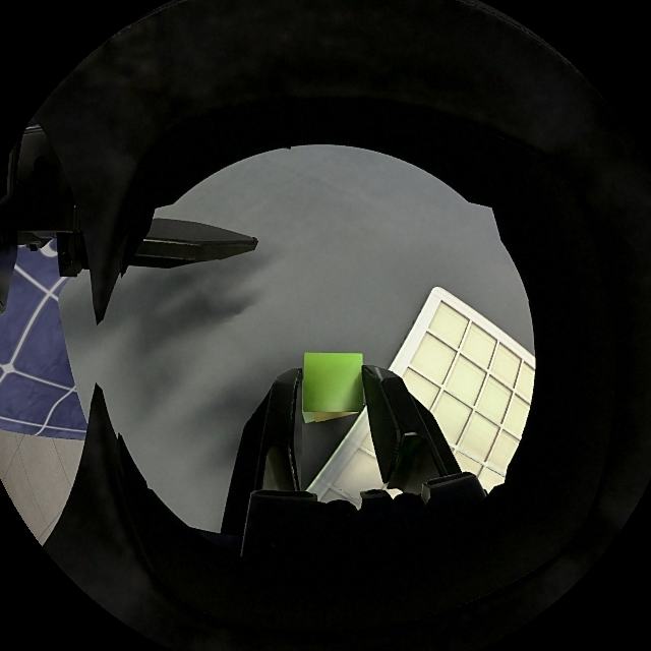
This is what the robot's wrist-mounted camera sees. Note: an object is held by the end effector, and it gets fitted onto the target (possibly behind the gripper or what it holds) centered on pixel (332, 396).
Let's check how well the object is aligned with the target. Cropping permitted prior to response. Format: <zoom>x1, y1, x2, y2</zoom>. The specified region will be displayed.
<zoom>270, 330, 390, 450</zoom>
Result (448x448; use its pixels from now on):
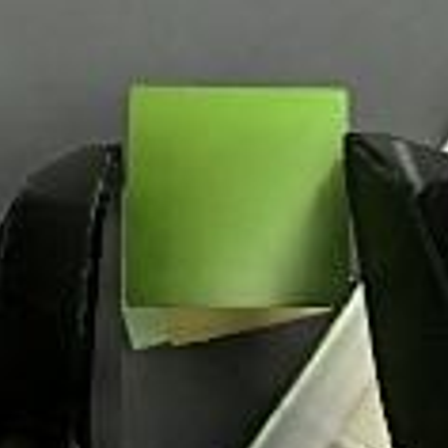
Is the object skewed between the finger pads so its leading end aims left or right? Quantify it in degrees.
Can't tell exactly from this view: probably between 29 deg left and 5 deg right. I'd look again from closer, or from another side.
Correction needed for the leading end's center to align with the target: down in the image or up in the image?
down
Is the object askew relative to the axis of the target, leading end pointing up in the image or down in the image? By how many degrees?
Hard to tell from this view: somewhere between 37 deg up and 7 deg down. A closer look or another angle would help.
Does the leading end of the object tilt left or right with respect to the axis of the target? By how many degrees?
Hard to tell from this view: somewhere between 30 deg left and 14 deg right. I'd look again from closer, or from another side.
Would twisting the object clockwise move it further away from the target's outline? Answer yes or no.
Yes
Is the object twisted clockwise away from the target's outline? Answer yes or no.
Yes
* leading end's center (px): [237, 198]
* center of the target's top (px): [234, 248]
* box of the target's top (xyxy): [135, 150, 335, 347]
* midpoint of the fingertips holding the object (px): [238, 163]
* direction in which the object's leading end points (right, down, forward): [-0.04, 0.34, 0.94]
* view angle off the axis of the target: 7 deg
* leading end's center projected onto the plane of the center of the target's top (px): [224, 233]
